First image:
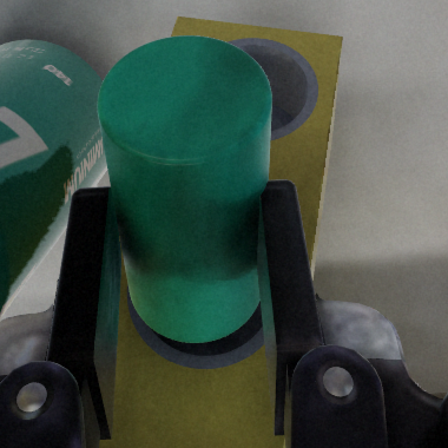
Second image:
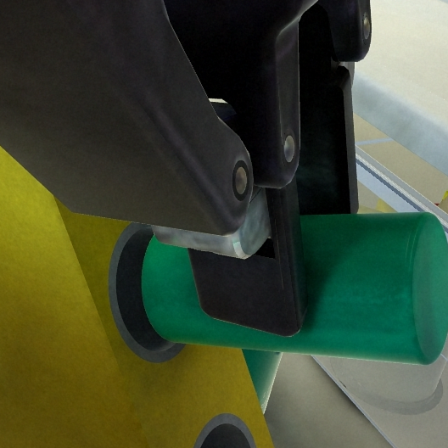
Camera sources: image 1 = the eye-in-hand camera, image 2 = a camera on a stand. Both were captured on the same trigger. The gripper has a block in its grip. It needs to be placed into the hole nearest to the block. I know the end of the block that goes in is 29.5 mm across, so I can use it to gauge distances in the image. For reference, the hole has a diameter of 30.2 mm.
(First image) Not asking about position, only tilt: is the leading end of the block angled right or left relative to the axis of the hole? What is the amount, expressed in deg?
Left, 2°
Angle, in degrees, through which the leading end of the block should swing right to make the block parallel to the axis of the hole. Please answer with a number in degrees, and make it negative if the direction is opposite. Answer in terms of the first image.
2
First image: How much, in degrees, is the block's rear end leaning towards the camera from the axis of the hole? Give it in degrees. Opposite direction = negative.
-5
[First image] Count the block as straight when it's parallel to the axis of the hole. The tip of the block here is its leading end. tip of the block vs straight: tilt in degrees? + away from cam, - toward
-5°
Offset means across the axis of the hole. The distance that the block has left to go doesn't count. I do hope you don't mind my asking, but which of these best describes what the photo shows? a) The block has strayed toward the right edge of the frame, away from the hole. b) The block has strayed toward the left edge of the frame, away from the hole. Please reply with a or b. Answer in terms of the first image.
b
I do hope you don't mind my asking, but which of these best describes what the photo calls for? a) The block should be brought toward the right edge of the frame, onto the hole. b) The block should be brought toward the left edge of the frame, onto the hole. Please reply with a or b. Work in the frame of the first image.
a
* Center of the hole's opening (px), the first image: (206, 286)
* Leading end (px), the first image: (196, 279)
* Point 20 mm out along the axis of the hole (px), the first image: (200, 244)
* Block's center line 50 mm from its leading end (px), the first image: (185, 129)
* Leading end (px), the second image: (175, 280)
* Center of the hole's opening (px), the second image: (156, 288)
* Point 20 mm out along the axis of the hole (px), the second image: (226, 282)
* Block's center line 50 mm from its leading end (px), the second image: (383, 286)
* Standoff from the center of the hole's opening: 5.0 mm
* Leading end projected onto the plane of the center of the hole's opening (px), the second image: (158, 281)
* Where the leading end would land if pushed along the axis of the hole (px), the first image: (198, 289)
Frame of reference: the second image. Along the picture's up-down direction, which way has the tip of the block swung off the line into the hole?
Upward
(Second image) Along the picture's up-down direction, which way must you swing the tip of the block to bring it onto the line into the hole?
Downward
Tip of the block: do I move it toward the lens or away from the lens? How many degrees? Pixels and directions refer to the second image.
Away from the lens, 2°
